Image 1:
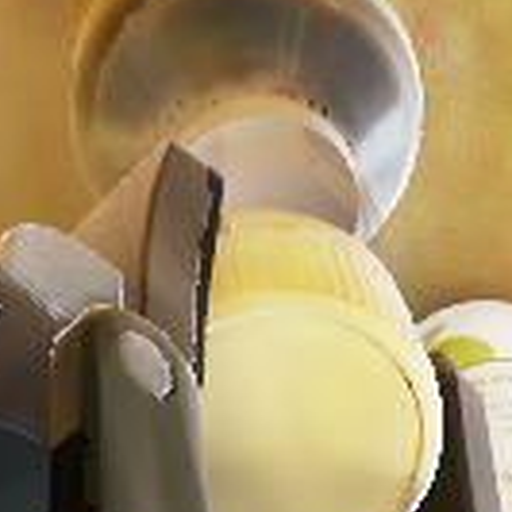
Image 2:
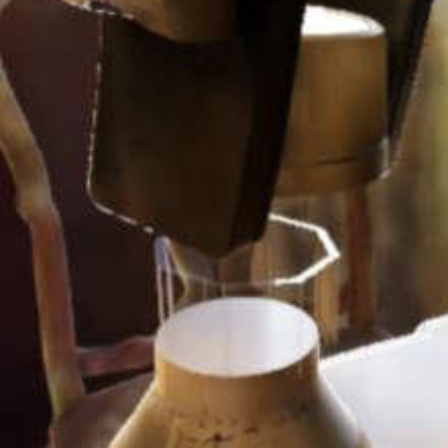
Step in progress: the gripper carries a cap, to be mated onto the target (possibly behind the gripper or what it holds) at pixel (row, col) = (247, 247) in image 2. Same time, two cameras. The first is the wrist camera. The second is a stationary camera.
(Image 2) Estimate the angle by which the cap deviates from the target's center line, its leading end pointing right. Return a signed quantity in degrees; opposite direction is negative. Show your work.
Leading end at (272, 158)
10 mm back along its center line: (270, 90)
If it were straight, that would be at (271, 91)
The difference has a component of 0.9 px left
At about 7.35 px/mm, that's 0.9 / 7.35 = 0.1 mm
Its rear end leans asin(0.1 / 10) = 1° that way, so its leading end points right
So: 1
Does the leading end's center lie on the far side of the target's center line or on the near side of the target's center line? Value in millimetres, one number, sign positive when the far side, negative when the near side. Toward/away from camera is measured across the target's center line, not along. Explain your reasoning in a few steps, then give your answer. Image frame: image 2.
Image 2: leading end at (272, 158), target at (247, 247)
Image 1: leading end at (252, 353), target at (269, 270)
Let g be the gap along the axis, d the offset away from image 2's camera, and s the offset to the right in image 2
s ≈ 3.6 mm
In image 2 it looks 12.8 mm out along the axis: 0.91 g + 0.41 d - 0.01 s = 12.8
In image 1 it looks -3.4 mm across the axis (right is positive): 0.95 d - 0.33 s = -3.4
Solving: g = 15.2 mm, d = -2.3 mm
So: -2.3
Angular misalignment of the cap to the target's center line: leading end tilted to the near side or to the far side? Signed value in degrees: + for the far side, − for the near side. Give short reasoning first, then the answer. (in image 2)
Leading end at (272, 158)
10 mm back along its center line: (270, 90)
If it were straight, that would be at (271, 91)
The difference has a component of 0.4 px to the far side
At about 1.73 px/mm, that's 0.4 / 1.73 = 0.2 mm
Its rear end leans asin(0.2 / 10) = 1° that way, so its leading end points to the near side
So: -1
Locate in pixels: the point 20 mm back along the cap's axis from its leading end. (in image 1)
(270, 448)
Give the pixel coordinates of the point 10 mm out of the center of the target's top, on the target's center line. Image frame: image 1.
(275, 306)
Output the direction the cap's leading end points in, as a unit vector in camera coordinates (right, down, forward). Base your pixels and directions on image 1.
[0.03, -0.38, 0.93]
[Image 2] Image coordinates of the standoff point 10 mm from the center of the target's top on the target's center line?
(246, 186)
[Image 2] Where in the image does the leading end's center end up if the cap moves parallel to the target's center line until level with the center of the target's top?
(272, 253)
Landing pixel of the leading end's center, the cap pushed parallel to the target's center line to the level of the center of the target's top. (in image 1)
(244, 295)
